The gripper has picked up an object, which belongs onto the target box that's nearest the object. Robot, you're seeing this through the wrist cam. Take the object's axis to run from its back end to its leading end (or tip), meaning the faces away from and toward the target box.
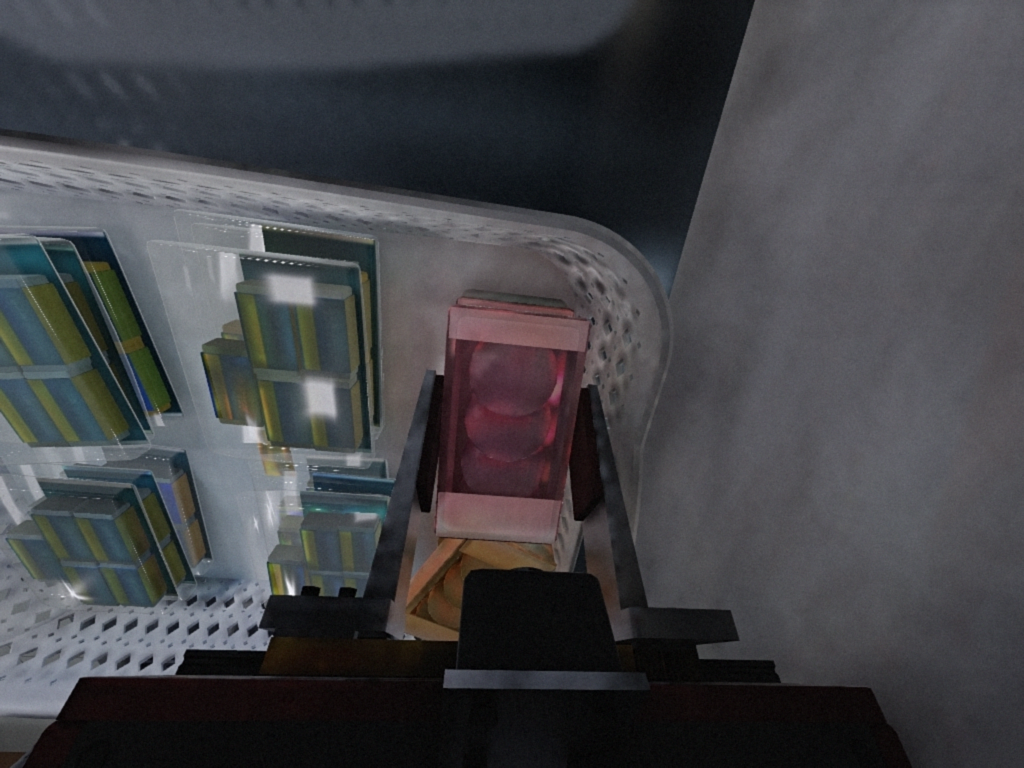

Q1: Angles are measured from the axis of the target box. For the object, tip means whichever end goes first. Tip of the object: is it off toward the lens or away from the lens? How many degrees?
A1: Away from the lens, 11°

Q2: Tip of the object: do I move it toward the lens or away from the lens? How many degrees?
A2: Toward the lens, 11°
